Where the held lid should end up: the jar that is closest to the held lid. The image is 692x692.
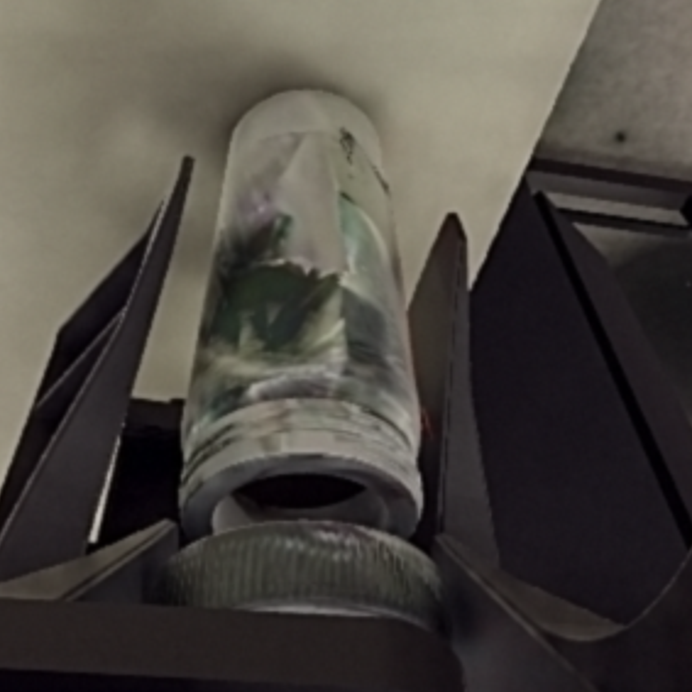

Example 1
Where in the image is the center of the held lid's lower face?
(299, 593)

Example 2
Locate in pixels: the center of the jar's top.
(300, 522)

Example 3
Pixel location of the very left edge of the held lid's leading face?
(152, 594)

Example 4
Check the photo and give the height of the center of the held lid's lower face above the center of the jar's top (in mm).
8.4 mm

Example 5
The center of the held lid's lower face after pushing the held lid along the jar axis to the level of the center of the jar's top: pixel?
(300, 539)

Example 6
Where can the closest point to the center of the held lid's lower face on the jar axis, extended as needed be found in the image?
(300, 576)

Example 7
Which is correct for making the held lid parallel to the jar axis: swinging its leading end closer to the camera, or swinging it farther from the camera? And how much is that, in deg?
farther, 1.0°

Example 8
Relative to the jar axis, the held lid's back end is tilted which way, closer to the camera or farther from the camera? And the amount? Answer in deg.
farther, 1.0°

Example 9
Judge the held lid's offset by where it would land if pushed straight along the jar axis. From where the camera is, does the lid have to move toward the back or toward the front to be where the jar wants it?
front

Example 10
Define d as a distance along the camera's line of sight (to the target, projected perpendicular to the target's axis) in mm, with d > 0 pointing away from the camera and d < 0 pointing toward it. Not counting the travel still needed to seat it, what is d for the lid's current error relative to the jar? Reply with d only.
6.0
